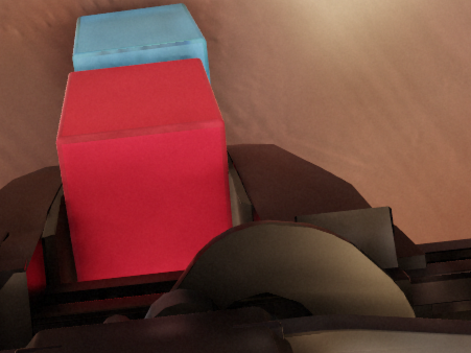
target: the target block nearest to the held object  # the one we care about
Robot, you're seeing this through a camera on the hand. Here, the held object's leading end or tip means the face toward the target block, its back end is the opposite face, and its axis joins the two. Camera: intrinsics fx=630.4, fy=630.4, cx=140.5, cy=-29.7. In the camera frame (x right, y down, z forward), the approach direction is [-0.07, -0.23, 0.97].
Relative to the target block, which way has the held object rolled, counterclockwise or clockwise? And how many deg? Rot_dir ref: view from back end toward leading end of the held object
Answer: clockwise, 1°
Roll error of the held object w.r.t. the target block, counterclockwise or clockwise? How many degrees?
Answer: clockwise, 1°
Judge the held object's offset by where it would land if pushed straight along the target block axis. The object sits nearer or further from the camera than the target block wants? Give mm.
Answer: Further, 3 mm.
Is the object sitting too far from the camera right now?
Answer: Yes
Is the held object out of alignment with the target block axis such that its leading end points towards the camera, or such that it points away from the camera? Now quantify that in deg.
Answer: 0°
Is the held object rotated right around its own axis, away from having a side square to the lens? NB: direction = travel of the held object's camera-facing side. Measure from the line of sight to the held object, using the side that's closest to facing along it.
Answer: no
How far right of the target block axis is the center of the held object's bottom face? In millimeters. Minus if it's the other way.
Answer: -2
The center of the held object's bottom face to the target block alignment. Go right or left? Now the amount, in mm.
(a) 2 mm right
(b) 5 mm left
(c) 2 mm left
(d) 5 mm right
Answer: a
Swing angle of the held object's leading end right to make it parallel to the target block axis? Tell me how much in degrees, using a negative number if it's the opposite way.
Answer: -2
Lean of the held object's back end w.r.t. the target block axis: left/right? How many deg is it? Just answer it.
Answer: left, 2°
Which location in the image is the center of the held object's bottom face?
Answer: [149, 190]
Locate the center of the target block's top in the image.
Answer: [155, 171]
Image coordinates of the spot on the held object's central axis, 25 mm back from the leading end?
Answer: [155, 269]
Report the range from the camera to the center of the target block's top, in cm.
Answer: 14.7 cm
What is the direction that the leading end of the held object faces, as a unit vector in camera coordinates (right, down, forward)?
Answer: [-0.03, -0.24, 0.97]
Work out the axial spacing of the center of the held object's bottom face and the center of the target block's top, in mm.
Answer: 1 mm
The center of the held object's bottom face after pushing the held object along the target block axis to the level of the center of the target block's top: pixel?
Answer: [149, 186]
